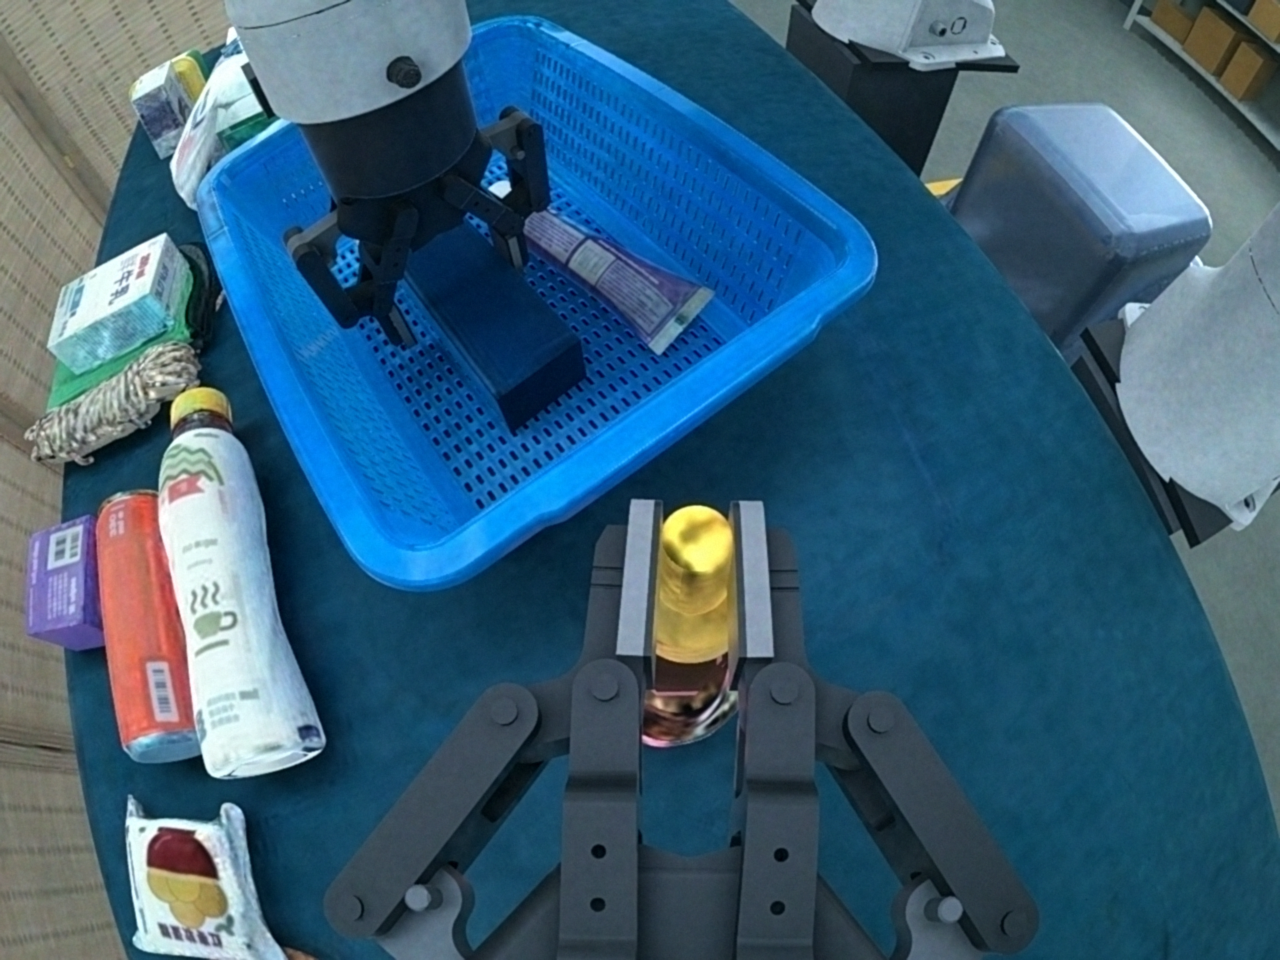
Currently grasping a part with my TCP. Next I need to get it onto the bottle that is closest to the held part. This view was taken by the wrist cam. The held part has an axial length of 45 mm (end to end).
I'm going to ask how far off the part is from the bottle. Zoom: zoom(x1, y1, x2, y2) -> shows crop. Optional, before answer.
zoom(550, 470, 820, 740)
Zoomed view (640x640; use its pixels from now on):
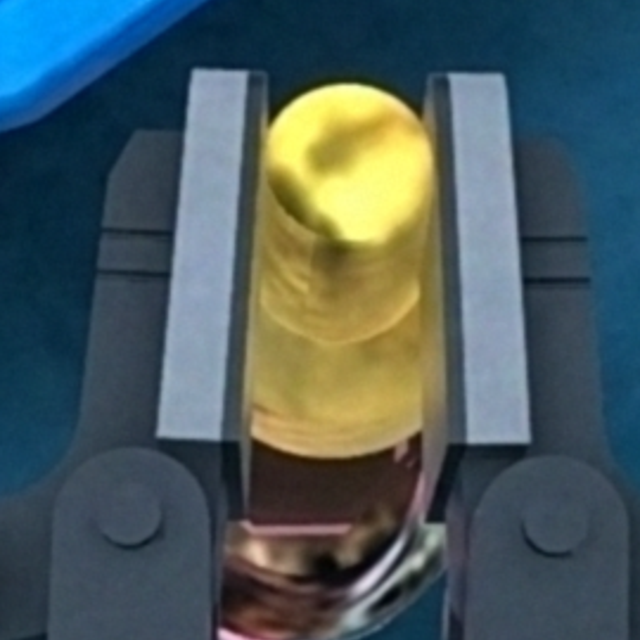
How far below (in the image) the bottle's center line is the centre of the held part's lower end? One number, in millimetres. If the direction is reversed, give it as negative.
-10.8
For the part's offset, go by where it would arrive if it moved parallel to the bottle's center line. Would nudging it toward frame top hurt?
Yes
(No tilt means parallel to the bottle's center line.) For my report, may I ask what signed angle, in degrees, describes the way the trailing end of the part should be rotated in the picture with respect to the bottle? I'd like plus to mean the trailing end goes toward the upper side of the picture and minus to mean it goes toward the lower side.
-5.2°
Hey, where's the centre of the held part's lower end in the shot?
[330, 313]
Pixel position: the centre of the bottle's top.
[300, 411]
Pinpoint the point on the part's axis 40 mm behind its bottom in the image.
[346, 182]
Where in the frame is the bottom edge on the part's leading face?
[334, 459]
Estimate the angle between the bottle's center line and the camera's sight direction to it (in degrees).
8.9°
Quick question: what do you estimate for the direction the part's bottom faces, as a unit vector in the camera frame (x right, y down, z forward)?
[0.03, 0.48, 0.88]
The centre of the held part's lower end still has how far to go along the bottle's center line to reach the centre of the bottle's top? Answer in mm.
Can't tell exactly from nearly end-on: probably 0 to 18 mm. A side view would settle it.
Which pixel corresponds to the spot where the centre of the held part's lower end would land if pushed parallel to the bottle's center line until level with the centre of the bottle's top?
[328, 323]
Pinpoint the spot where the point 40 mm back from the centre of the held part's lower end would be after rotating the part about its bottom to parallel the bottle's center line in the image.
[353, 219]
